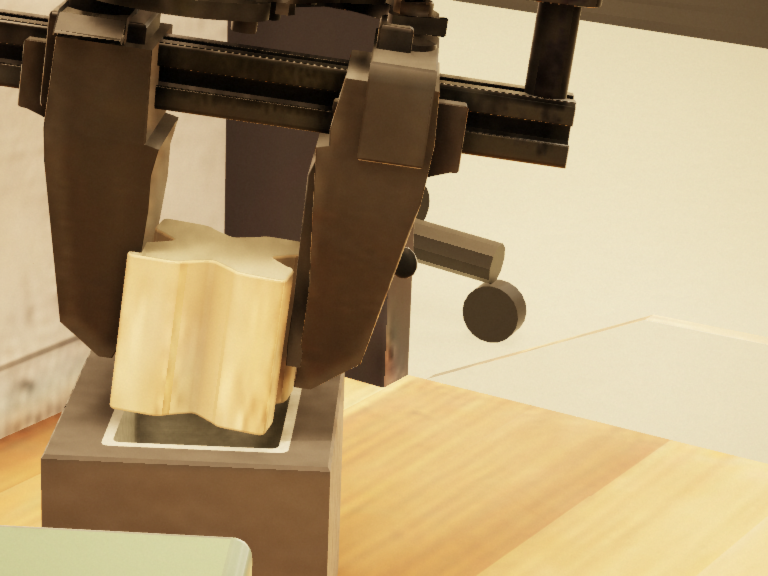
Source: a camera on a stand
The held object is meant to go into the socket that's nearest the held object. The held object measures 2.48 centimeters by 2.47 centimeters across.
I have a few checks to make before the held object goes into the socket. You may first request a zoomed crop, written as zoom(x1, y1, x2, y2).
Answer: zoom(40, 210, 360, 530)
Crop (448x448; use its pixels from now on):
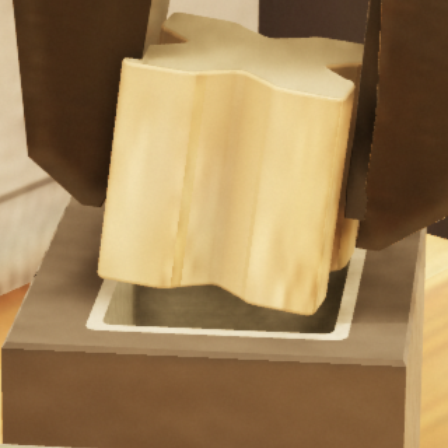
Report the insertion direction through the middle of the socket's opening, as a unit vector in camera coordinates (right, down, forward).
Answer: [-0.04, 0.95, 0.31]
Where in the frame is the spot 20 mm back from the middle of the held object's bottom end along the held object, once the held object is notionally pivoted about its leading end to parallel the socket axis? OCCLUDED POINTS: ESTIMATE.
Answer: [231, 95]
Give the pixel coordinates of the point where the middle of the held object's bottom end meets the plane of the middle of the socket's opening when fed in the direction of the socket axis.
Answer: [228, 287]
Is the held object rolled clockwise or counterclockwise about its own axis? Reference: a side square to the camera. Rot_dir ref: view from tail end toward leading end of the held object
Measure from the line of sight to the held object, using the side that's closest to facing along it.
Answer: Clockwise
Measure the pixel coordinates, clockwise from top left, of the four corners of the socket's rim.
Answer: [133, 241], [352, 251], [335, 335], [101, 324]
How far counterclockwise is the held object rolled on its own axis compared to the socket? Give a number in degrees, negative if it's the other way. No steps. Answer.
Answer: -6.5
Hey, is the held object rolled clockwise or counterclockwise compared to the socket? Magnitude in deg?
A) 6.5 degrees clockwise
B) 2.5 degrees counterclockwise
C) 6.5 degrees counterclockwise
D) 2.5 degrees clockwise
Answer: A
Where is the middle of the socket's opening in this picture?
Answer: [231, 286]
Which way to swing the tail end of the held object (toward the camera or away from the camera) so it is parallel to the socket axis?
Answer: Toward
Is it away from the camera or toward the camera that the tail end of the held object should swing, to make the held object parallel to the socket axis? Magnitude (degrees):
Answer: Toward, 2.1 degrees
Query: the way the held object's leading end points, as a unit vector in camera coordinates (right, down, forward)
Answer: [-0.14, 0.95, 0.27]
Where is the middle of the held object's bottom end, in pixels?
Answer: [229, 264]
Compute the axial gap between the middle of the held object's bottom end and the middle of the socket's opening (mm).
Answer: 2.8 mm
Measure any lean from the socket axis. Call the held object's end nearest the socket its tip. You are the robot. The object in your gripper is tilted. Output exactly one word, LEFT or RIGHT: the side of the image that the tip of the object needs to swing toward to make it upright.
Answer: RIGHT
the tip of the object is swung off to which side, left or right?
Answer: left
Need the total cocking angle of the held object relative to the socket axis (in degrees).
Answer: 6.7 degrees
